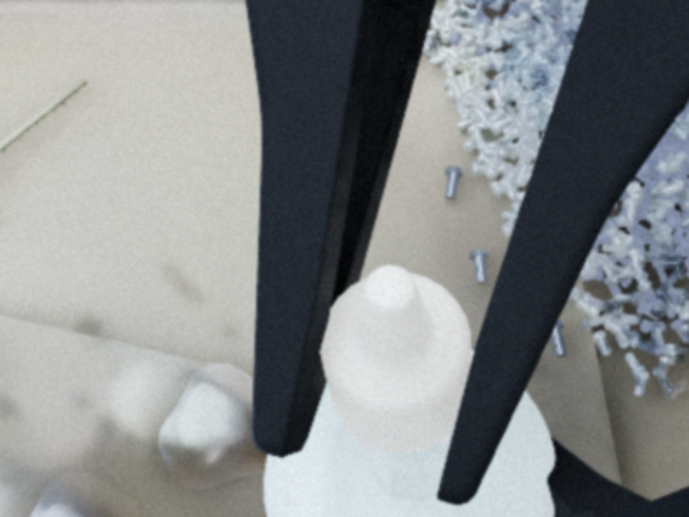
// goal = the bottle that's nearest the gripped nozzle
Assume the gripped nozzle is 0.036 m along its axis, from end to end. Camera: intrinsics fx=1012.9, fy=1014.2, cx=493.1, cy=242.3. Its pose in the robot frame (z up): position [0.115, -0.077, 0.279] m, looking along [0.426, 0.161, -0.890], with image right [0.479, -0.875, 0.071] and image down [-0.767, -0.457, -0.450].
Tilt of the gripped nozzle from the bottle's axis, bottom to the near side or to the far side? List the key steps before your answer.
If it were straight, the gripped nozzle would be seen about 19° from end-on
It's seen about 13° from end-on
Its back end leans 19 - 13 = 6° to the near side, so its bottom points to the far side
=> Far side
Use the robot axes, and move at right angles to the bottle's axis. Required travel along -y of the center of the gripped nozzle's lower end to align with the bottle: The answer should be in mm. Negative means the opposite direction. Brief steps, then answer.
Move right ≈ 1.4 mm, along [0.53, -0.85, 0.00]
Move to the far side ≈ -2.0 mm, along [0.85, 0.53, 0.00]
y: 1.4 × -0.85 + -2.0 × 0.53 = -2.2 mm
=> 2.2
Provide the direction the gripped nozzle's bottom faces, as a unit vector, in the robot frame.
[0.08, 0.05, -1.00]
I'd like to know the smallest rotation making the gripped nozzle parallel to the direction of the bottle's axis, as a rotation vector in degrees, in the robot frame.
[-3, 5, 0]
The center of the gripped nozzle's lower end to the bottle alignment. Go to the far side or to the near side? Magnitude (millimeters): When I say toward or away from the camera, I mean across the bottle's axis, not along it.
Near side, 2.0 mm
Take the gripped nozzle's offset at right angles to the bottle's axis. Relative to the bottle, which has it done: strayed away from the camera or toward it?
away
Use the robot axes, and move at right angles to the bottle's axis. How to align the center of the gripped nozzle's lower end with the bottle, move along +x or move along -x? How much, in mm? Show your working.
Move right ≈ 1.4 mm, along [0.53, -0.85, 0.00]
Move to the far side ≈ -2.0 mm, along [0.85, 0.53, 0.00]
x: 1.4 × 0.53 + -2.0 × 0.85 = -1.0 mm
=> -x, 1.0 mm
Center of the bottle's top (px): x=412, y=425
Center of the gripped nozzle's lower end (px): x=400, y=385
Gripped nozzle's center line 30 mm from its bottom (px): x=398, y=314
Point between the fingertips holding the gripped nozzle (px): x=365, y=474
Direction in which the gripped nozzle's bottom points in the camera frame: [-0.08, 0.36, 0.93]
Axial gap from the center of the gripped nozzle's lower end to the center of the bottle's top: 10.7 mm
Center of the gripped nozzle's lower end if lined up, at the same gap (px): x=412, y=400
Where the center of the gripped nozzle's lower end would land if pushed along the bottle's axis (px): x=401, y=411
